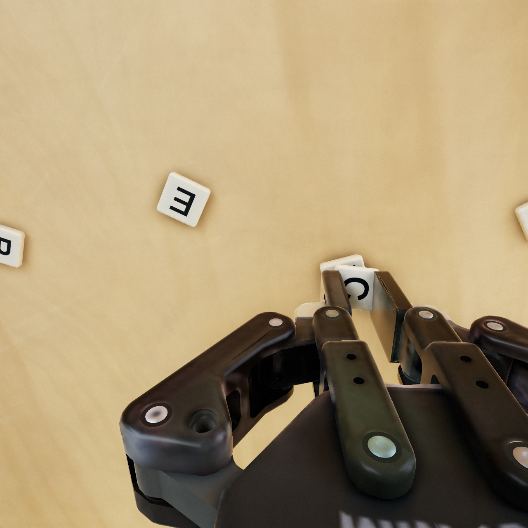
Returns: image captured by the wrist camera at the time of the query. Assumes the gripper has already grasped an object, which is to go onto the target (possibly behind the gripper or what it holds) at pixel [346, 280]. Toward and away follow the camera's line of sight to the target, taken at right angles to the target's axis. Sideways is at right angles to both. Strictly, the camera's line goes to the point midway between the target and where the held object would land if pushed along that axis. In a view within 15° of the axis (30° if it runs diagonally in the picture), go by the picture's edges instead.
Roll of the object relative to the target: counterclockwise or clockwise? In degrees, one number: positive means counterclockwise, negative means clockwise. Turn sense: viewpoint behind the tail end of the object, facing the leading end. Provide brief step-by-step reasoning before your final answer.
Across its leading end, its midline runs from (331, 284) to (374, 289)
Matched to the target, that would run from (332, 292) to (374, 281)
So it's rolled about 22° clockwise
So: -22
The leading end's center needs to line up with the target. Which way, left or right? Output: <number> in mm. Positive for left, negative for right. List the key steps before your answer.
Leading end at (353, 286), target at (346, 280)
Gap along the axis ≈ 7.6 mm
Pushed straight on, it lands at (350, 278)
Its miss has a component of 4.9 px right
Scale that way ≈ 2.24 px/mm
Offset = 4.9 / 2.24 = 2.2 mm
So: +2.2
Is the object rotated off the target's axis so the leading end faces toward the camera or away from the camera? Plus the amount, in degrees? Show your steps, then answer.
If it were straight, the object would be seen about 30° from end-on
It's seen about 21° from end-on
Its tail end leans 30 - 21 = 9° toward the camera, so its leading end points away from the camera
So: 9 degrees away
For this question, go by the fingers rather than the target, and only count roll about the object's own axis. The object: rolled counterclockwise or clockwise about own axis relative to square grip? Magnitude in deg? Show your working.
Across its leading end, its midline runs from (331, 284) to (374, 289)
Square in the fingers, that would run from (331, 286) to (375, 286)
So it's rolled about 6° clockwise
So: 6 degrees clockwise
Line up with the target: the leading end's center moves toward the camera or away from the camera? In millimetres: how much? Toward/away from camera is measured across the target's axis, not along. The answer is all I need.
0.3 mm away
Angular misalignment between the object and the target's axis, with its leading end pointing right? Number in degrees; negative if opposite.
-3
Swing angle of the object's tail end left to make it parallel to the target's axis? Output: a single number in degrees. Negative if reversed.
+3
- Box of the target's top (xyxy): [321, 257, 370, 302]
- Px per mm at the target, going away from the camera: 1.9
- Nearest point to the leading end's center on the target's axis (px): (348, 288)
